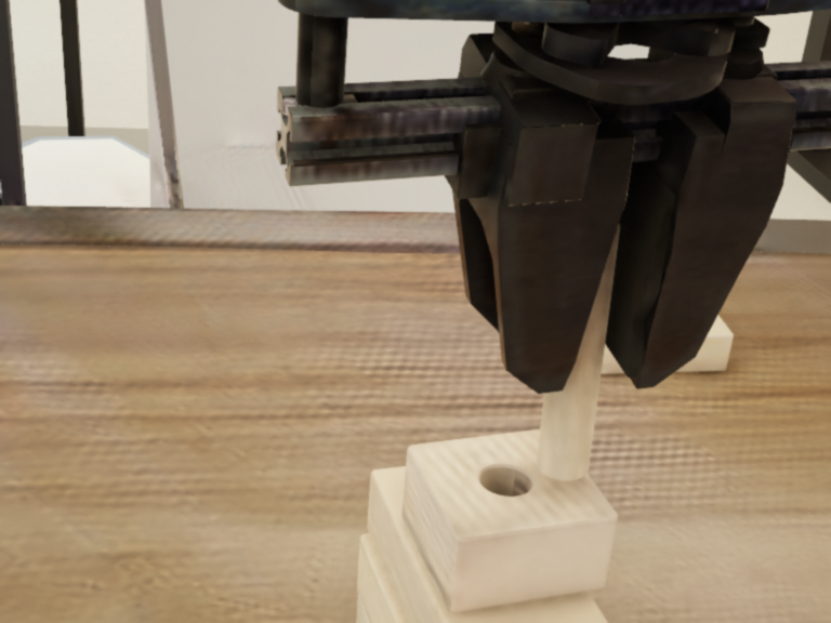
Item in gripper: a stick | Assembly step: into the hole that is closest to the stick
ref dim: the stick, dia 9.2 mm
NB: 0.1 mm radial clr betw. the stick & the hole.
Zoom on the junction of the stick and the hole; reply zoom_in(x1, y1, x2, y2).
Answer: zoom_in(390, 310, 650, 570)
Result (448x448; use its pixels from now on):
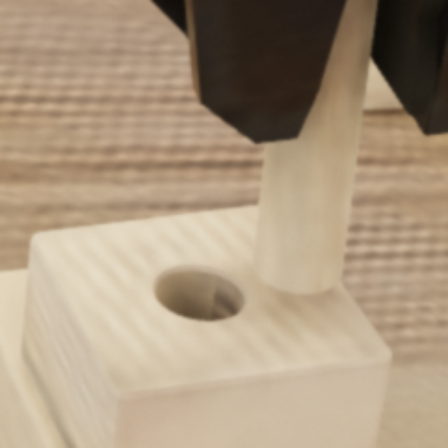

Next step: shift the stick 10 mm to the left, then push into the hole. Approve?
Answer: Yes. It's already straight, so go ahead.
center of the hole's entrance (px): (200, 290)
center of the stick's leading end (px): (296, 270)
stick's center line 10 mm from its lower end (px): (306, 188)
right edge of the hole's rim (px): (246, 297)
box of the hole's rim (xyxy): [154, 263, 245, 317]
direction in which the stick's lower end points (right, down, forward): [-0.04, 0.89, 0.46]
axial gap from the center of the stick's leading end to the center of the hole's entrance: 4 mm
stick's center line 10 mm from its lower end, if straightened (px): (309, 188)
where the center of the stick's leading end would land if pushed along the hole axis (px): (291, 306)
